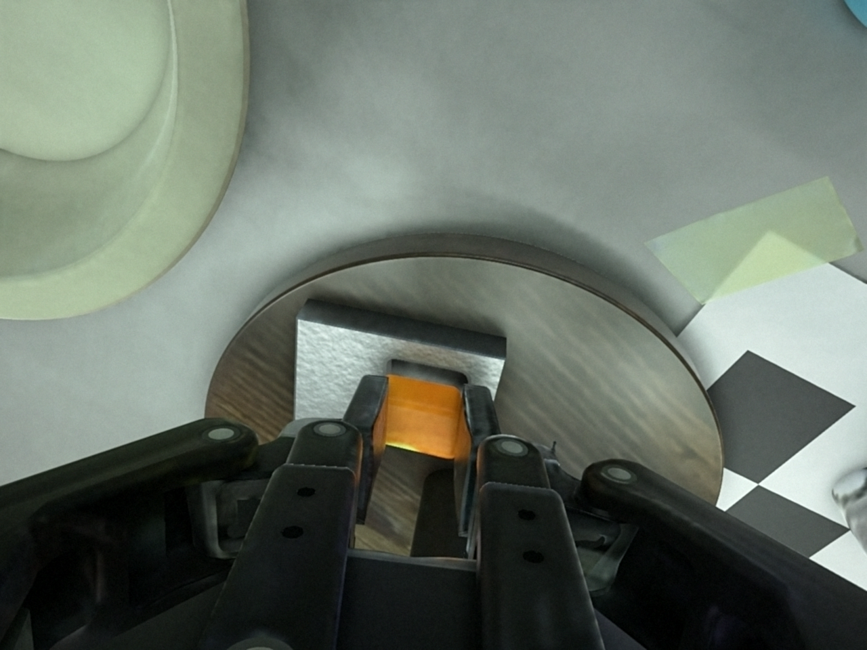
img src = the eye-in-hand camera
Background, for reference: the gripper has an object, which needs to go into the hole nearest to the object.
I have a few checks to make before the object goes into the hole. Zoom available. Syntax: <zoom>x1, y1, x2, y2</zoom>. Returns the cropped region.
<zoom>340, 320, 480, 460</zoom>
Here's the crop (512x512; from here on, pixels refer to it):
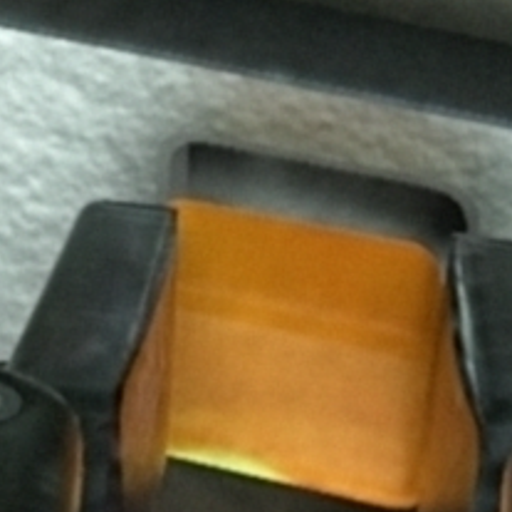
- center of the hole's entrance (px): [315, 259]
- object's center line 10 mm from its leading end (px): [279, 384]
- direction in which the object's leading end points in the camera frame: [0.12, -0.45, 0.89]
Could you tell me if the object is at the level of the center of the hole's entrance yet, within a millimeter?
no
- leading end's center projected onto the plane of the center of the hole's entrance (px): [308, 262]
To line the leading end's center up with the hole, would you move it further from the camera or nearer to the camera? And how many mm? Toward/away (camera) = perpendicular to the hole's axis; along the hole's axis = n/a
nearer, 1 mm
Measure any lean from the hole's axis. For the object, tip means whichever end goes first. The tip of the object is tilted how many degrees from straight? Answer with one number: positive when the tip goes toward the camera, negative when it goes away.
-5°
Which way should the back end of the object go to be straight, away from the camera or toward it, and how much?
Away from the camera, 5 degrees.
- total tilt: 5°
